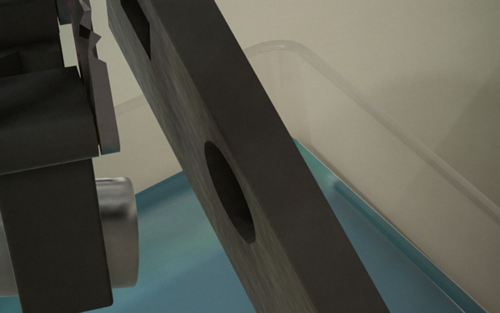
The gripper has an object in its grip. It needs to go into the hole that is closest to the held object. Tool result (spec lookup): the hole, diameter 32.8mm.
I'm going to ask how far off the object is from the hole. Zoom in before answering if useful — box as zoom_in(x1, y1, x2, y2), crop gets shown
zoom_in(50, 13, 350, 313)
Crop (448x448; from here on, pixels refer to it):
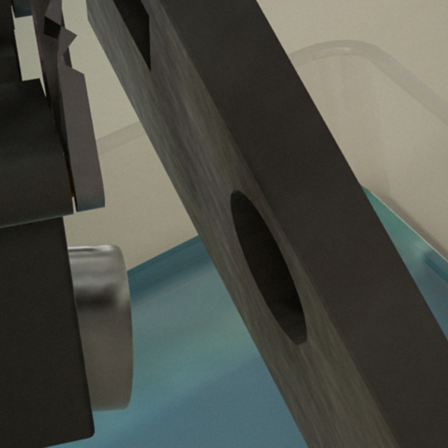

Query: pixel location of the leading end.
(123, 326)

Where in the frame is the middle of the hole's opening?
(267, 268)

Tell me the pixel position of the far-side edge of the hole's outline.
(252, 275)

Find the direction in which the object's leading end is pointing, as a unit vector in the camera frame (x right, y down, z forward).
[0.97, -0.05, 0.22]

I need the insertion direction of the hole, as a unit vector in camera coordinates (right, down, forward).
[0.89, -0.39, 0.24]

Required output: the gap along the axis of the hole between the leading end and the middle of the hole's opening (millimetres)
29.6 mm

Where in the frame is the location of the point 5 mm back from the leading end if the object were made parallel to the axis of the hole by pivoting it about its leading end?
(99, 337)

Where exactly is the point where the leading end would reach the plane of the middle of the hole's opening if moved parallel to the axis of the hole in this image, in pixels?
(263, 264)

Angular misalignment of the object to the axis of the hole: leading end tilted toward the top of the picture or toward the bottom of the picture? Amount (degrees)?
down, 20°

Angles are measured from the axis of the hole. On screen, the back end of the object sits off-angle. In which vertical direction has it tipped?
Up

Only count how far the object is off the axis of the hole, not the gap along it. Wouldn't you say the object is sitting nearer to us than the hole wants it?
No

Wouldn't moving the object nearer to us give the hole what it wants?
Yes
